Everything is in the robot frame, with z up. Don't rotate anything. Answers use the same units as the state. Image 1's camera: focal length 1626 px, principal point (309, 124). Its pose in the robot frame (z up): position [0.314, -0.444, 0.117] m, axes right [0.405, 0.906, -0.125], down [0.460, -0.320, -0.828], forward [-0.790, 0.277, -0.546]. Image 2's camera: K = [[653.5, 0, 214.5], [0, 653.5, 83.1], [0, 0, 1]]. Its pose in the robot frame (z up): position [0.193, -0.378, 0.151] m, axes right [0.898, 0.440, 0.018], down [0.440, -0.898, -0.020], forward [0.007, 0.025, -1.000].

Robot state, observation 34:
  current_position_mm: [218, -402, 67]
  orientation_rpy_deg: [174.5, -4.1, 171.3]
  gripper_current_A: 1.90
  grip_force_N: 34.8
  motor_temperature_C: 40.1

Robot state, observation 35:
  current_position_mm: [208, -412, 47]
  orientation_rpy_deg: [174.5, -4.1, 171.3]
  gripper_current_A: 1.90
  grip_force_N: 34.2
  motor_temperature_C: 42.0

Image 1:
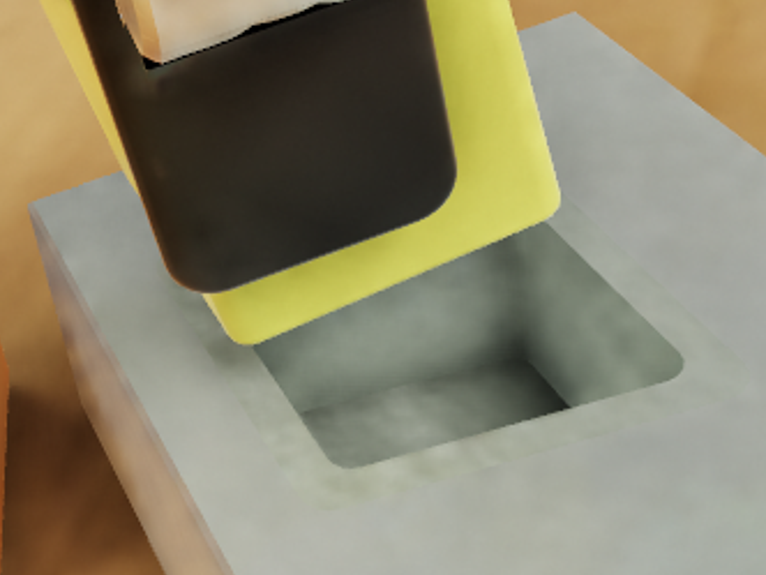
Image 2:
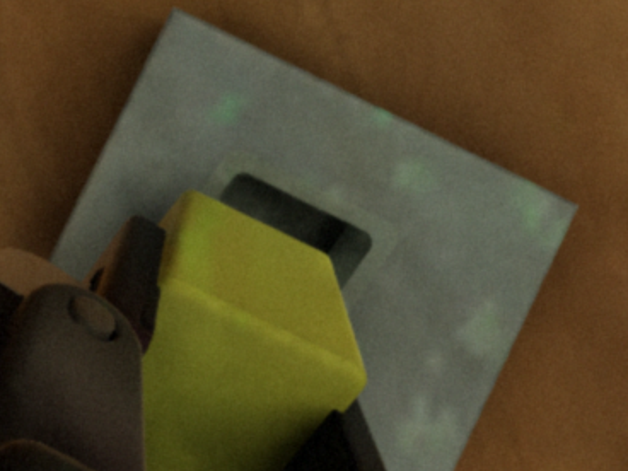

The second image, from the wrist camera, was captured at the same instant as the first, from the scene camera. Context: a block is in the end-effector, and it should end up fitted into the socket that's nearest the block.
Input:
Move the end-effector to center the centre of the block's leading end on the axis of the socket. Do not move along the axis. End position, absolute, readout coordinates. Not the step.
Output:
[217, -408, 47]
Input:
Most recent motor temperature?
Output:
42.0 C
